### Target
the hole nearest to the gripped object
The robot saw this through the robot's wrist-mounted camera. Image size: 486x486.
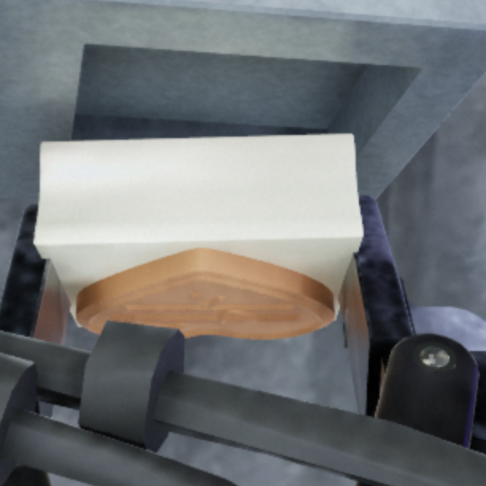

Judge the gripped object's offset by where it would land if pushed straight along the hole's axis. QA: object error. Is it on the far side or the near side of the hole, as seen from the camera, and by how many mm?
Far side, 17.0 mm
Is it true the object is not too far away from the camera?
No
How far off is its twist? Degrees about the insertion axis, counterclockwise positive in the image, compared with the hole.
+11
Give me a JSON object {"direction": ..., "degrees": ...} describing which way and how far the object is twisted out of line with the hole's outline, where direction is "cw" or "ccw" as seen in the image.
{"direction": "ccw", "degrees": 11}
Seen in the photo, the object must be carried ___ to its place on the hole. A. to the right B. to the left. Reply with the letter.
A
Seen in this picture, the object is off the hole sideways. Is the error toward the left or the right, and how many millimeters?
Toward the left, 4.7 mm
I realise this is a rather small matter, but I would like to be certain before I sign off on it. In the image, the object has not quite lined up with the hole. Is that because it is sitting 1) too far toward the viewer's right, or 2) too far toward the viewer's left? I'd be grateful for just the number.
2
